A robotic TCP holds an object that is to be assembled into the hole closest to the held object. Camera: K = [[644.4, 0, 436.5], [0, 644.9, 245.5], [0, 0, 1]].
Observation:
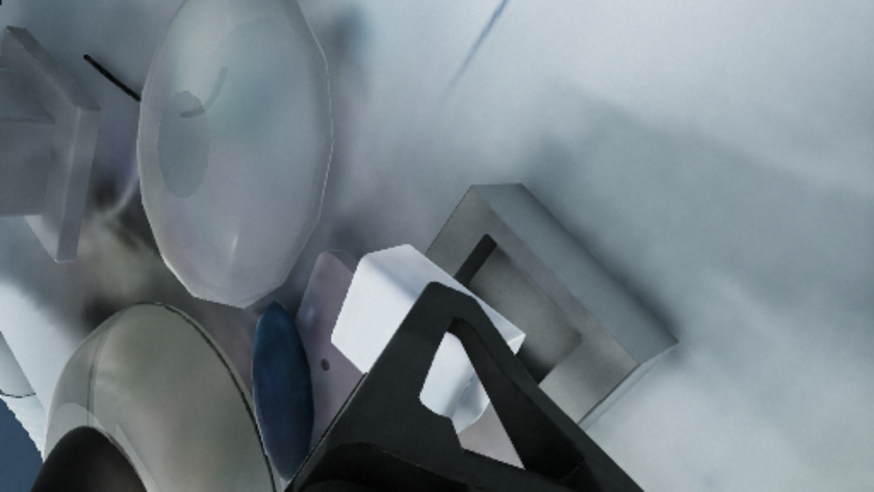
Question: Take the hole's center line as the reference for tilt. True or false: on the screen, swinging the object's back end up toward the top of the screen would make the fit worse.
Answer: False

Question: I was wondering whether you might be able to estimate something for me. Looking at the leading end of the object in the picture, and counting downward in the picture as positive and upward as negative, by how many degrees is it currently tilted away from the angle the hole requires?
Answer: -5°

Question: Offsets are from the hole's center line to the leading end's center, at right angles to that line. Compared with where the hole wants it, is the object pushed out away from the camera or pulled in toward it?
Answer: Pushed out

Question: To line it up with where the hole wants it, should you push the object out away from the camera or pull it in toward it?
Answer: Pull in

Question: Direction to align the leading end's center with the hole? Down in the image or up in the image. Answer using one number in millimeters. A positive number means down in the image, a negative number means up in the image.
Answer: +2.2

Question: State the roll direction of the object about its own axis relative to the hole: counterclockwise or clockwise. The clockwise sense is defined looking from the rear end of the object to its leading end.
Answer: Counterclockwise

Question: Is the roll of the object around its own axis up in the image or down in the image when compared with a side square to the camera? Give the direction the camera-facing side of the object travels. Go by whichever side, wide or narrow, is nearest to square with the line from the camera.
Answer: Up

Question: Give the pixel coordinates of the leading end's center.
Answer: (445,328)

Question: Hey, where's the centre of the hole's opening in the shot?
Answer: (503,317)

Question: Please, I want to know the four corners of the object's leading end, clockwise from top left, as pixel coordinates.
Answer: (410,241), (527,332), (481,416), (376,324)

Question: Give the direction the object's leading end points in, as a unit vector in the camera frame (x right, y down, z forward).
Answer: [0.60, -0.17, 0.78]

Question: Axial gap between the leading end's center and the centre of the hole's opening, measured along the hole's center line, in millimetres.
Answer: 26.2 mm

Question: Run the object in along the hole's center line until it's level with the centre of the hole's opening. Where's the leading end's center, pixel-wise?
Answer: (494,313)
